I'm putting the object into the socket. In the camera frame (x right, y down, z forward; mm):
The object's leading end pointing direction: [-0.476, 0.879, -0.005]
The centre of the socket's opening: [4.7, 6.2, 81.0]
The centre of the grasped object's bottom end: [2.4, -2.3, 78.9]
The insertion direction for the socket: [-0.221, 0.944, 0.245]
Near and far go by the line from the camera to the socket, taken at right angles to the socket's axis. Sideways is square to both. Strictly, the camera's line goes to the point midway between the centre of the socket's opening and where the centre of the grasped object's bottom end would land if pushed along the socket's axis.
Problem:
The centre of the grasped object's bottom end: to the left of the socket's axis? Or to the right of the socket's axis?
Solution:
left
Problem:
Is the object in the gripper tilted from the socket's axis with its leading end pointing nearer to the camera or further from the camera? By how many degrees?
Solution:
nearer, 15 deg
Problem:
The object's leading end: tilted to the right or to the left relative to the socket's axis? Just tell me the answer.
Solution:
left
